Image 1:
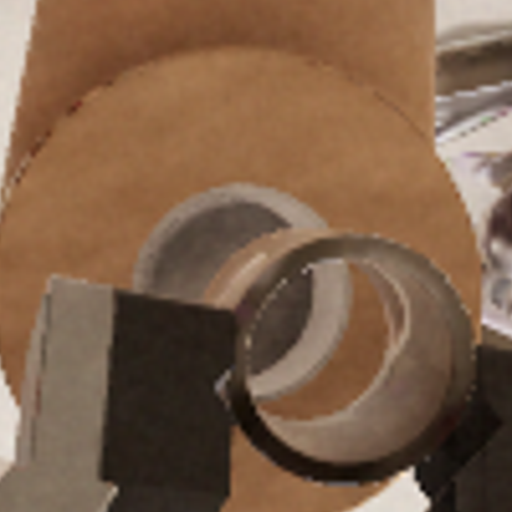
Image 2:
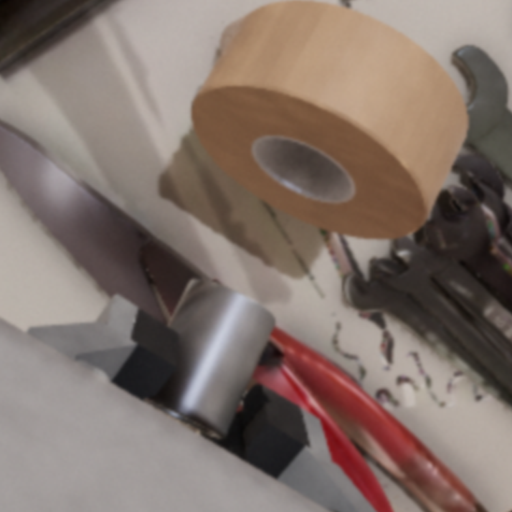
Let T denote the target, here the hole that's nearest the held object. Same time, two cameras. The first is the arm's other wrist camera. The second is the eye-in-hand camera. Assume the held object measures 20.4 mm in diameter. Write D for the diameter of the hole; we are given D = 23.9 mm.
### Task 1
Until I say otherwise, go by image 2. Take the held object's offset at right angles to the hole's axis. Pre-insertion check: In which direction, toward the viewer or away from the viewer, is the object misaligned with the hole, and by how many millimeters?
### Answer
Toward the viewer, 2.0 mm

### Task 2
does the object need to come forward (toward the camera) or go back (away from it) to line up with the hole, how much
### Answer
back, 2.0 mm

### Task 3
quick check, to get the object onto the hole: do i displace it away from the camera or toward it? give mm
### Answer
away from the camera, 2.0 mm

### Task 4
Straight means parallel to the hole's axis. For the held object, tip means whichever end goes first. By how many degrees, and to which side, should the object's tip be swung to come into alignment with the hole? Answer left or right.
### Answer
3.2 degrees, right

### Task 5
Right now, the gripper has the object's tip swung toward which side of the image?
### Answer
Left

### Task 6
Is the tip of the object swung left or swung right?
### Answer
It's swung left.
